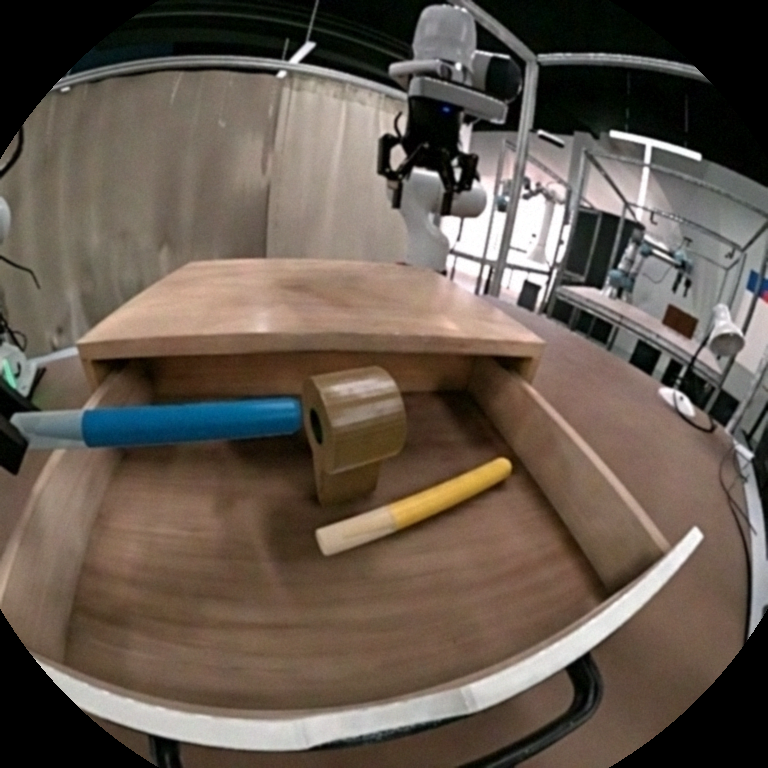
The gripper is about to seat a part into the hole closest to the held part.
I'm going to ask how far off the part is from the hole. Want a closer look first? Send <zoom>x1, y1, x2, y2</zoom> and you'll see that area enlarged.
<zoom>140, 290, 370, 520</zoom>
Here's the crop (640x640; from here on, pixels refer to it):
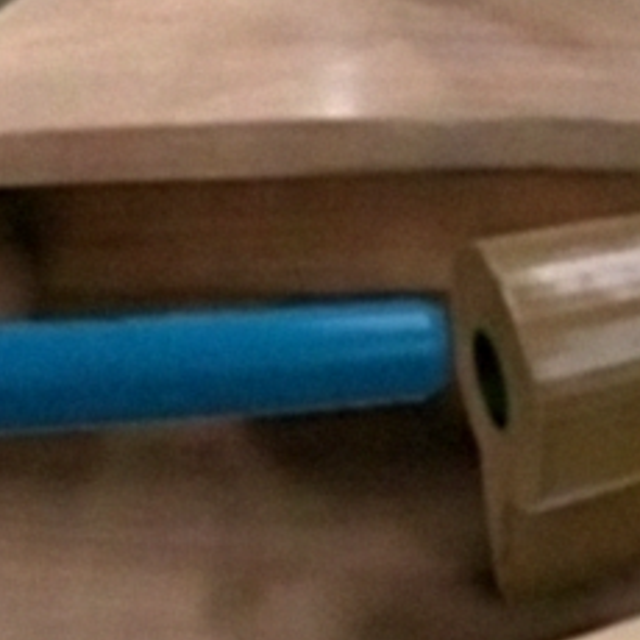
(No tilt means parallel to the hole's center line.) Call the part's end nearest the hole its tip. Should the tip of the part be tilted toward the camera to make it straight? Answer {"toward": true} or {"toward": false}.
{"toward": true}
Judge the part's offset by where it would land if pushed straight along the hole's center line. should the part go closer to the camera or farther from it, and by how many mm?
farther from the camera, 10.8 mm
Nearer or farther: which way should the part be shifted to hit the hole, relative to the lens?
Farther
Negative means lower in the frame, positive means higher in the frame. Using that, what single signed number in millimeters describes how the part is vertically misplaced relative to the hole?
+6.8 mm
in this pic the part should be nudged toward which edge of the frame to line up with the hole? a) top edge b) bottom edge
b
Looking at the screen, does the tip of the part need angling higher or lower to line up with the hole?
Higher
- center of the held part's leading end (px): (441, 346)
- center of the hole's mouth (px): (489, 379)
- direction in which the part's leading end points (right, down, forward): [0.84, -0.04, 0.54]
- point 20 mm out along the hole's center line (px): (375, 404)
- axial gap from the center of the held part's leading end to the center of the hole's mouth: 9.2 mm
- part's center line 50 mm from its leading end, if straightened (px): (123, 410)
